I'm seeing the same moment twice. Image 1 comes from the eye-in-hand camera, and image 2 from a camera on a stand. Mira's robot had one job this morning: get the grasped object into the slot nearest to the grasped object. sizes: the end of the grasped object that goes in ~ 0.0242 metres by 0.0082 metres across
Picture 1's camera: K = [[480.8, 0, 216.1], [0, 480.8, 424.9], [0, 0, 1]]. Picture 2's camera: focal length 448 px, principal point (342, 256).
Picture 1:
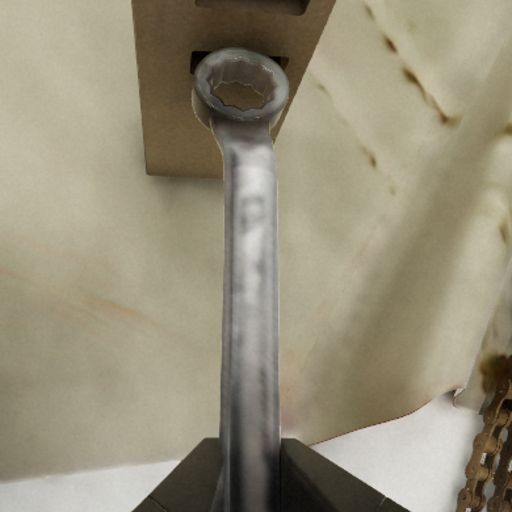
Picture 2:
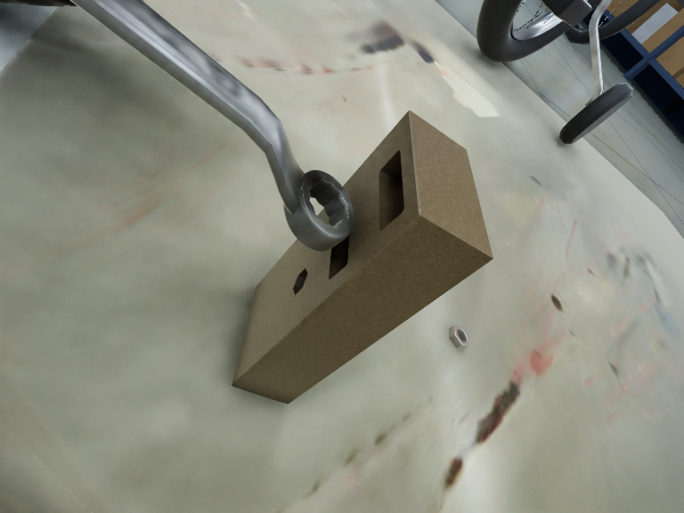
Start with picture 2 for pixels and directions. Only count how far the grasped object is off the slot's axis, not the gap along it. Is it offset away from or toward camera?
Toward

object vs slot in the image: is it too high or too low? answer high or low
high

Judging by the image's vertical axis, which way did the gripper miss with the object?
Up

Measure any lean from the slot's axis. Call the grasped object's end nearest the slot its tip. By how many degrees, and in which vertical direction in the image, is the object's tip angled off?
7° down

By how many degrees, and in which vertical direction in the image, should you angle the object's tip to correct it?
7° up

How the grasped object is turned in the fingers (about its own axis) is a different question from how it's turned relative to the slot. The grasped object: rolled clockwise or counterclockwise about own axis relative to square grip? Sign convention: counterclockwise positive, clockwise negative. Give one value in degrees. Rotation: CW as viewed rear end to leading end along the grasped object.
-6

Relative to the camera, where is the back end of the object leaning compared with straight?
Toward the camera

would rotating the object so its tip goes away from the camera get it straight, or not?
no

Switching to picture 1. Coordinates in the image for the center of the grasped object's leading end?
(238, 58)

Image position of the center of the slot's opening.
(238, 66)

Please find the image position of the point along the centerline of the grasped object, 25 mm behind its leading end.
(239, 151)

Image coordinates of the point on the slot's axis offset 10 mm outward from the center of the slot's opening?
(238, 105)

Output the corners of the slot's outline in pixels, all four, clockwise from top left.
(191, 50), (289, 57), (281, 80), (189, 74)

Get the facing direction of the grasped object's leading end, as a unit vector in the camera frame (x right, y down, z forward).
[0.00, -1.00, 0.08]

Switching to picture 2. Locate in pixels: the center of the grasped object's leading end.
(346, 228)

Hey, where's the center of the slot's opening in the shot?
(340, 240)

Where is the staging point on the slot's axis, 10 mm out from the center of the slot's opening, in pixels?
(310, 225)

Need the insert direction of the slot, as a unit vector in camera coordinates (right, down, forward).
[0.83, 0.42, 0.38]

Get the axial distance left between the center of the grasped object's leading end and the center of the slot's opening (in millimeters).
1

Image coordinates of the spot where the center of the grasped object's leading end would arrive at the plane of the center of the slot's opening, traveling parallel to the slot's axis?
(348, 230)

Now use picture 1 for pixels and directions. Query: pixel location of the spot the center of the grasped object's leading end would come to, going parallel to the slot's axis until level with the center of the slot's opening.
(238, 54)

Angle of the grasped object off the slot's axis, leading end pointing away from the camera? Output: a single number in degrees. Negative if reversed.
8
